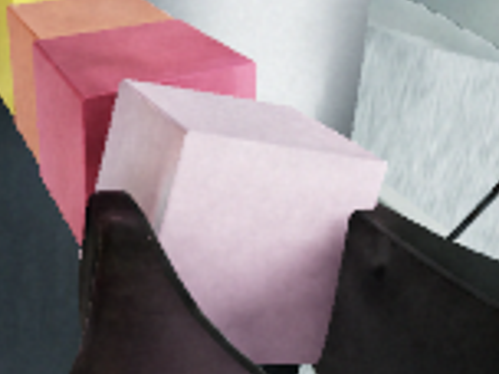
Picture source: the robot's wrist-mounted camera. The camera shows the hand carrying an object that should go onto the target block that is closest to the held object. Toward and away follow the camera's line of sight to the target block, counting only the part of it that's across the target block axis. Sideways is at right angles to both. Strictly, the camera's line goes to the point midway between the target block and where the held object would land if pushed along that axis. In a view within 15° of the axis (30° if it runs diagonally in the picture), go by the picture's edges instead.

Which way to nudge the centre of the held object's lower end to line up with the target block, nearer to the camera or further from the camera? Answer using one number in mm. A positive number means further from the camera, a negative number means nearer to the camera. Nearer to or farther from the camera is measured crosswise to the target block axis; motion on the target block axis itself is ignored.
0
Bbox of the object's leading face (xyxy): [76, 76, 293, 276]
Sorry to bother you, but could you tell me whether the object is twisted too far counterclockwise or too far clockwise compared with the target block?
Clockwise
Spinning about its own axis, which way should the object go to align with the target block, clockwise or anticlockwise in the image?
It should go anticlockwise.
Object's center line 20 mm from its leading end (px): [228, 225]
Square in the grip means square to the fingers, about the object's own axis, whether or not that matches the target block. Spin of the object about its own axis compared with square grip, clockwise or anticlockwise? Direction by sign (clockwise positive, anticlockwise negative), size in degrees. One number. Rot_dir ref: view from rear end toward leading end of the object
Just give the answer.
10
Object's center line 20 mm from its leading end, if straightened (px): [240, 239]
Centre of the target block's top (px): [173, 163]
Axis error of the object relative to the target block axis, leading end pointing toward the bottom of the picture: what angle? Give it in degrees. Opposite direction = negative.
0
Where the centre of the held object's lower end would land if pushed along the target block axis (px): [170, 164]
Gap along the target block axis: 8 mm
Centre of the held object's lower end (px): [188, 183]
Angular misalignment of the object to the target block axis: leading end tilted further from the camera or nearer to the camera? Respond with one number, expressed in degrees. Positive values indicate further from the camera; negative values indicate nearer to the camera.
11
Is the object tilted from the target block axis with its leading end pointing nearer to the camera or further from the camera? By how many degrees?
11 deg further
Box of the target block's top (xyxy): [81, 61, 260, 260]
